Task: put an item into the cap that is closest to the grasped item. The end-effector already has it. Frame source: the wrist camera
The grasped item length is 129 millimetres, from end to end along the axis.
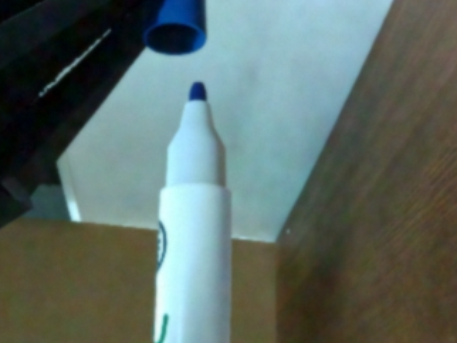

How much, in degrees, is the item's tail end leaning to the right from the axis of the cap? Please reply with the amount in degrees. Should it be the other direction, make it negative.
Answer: -0.7
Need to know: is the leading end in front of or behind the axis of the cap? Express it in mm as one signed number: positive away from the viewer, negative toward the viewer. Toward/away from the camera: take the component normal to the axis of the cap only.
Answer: +1.4
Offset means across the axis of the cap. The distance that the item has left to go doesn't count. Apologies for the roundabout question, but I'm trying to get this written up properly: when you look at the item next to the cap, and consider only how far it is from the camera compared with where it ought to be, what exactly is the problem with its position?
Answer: It's too far from the camera
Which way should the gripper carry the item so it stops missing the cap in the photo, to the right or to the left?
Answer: It should carry it to the left.
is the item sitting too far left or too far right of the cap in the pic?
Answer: too far right
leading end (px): x=198, y=81
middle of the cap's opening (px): x=174, y=39
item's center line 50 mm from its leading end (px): x=193, y=296
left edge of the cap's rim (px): x=146, y=39
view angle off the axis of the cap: 55.6 deg
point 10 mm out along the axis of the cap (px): x=173, y=73
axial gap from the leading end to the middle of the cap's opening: 11.4 mm
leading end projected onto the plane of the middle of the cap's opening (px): x=198, y=42
